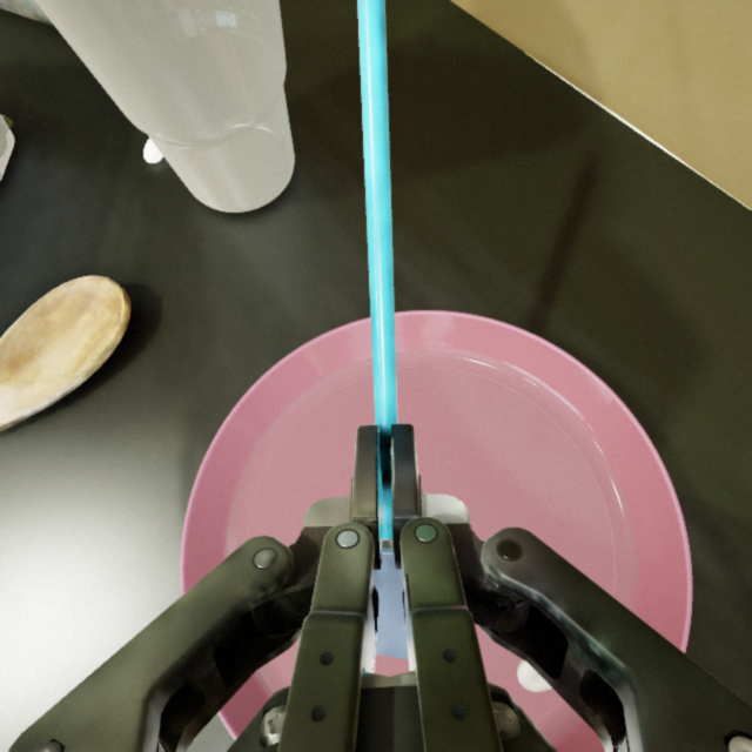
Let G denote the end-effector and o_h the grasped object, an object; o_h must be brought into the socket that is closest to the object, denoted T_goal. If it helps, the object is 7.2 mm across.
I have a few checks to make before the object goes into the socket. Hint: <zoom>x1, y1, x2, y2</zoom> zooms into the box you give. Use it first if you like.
<zoom>320, 420, 450, 550</zoom>
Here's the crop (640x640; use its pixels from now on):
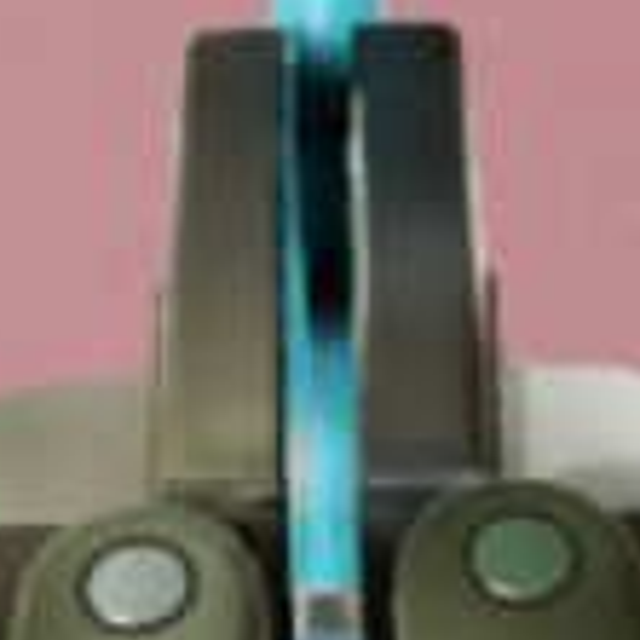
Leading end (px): (348, 566)
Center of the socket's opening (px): (346, 611)
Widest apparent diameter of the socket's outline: 116 px
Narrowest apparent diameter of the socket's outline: 42 px
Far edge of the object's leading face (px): (347, 537)
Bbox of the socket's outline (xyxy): [288, 590, 404, 632]
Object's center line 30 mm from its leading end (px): (333, 160)
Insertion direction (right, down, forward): [0.03, 1.00, 0.03]
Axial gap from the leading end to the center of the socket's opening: 0.20 cm
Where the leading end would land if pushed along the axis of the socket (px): (349, 595)
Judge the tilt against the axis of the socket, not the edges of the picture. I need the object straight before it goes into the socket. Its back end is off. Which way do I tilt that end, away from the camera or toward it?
Away from the camera.
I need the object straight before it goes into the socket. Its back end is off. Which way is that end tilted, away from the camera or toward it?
Toward the camera.
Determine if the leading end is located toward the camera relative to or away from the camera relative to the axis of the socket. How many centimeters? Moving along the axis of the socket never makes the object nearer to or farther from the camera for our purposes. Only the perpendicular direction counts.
Away, 0.30 cm
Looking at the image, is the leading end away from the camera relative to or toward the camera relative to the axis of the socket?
Away
